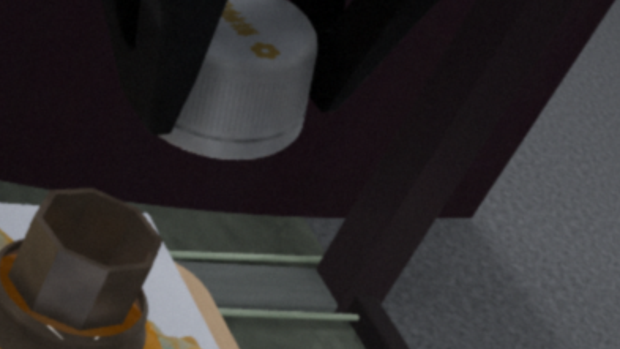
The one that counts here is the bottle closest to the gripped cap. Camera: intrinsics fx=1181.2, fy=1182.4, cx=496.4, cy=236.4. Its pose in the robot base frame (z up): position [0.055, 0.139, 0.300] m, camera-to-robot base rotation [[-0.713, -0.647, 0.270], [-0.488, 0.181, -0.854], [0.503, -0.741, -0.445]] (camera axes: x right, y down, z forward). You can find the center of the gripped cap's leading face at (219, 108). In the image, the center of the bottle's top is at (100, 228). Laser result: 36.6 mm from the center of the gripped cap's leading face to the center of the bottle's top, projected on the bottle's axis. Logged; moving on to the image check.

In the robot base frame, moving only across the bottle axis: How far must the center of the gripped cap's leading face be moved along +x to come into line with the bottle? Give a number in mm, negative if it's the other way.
9
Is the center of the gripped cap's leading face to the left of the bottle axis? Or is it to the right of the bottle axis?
Right
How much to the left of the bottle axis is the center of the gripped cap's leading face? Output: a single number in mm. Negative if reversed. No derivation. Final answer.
-10
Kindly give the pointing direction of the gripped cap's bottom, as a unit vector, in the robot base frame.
[-0.11, -0.24, -0.96]
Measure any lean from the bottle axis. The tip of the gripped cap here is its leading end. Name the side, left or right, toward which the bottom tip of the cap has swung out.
right
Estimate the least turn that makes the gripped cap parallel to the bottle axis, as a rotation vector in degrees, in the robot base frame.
[14, -6, 0]
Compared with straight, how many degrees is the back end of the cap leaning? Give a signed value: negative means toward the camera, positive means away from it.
-8°
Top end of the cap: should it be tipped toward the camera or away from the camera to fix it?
away
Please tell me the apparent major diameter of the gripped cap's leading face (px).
172 px
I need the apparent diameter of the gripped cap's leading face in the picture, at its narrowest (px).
96 px
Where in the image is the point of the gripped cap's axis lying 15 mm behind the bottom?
(231, 40)
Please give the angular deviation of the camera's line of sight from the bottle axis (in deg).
55 deg
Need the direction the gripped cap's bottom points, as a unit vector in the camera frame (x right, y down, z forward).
[-0.29, 0.74, 0.61]
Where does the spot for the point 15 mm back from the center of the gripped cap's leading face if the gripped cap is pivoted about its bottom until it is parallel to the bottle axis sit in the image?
(252, 42)
